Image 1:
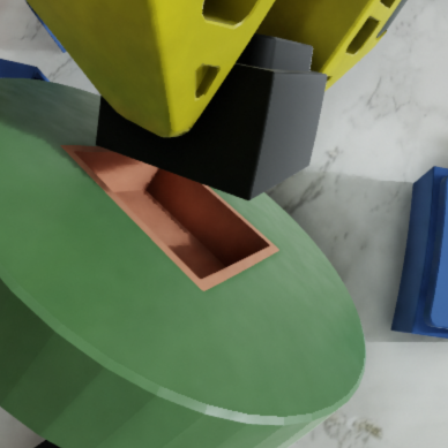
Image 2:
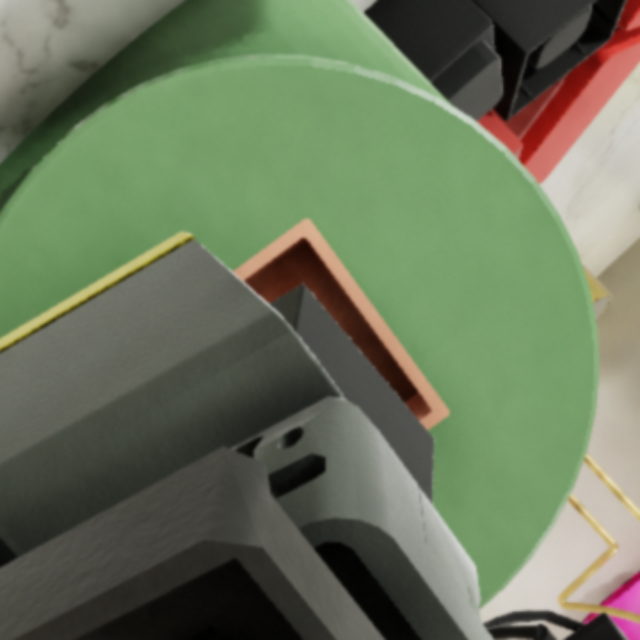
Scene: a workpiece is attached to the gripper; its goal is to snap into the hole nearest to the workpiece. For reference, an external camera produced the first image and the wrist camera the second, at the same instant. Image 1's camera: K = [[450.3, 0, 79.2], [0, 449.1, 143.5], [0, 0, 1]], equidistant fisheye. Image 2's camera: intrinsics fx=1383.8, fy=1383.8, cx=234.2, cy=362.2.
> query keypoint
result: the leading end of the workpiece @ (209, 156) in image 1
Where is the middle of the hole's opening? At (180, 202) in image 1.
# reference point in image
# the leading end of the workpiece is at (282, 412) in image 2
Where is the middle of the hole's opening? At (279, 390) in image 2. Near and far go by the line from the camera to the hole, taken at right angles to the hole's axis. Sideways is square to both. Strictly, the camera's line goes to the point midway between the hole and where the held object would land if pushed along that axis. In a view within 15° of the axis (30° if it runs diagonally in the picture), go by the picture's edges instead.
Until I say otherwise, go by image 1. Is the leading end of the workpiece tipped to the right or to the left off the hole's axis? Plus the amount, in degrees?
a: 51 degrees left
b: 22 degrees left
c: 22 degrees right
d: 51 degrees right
c
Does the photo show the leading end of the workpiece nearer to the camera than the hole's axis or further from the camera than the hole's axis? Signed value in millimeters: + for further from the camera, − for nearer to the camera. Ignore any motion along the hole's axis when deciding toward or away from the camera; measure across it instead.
0.2
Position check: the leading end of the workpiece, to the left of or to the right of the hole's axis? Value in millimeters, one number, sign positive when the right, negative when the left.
-0.4
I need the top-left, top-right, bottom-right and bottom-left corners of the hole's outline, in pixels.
(72, 151), (167, 154), (270, 245), (200, 279)
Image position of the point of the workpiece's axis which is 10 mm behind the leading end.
(218, 105)
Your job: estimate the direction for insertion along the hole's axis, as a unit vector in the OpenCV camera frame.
[-0.44, 0.82, 0.37]
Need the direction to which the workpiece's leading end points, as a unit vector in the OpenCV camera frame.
[-0.10, 0.96, 0.27]
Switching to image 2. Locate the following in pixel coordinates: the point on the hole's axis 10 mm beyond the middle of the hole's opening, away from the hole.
(284, 409)
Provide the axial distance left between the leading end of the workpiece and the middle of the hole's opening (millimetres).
11.2
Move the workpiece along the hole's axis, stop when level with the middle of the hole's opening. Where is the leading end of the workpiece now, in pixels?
(276, 391)
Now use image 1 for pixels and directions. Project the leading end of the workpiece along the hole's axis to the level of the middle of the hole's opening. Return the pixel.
(179, 201)
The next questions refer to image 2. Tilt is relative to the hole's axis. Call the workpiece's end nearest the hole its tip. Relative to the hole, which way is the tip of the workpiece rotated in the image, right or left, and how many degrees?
Right, 15 degrees
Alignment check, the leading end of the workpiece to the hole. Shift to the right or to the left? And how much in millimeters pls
0.4 mm right
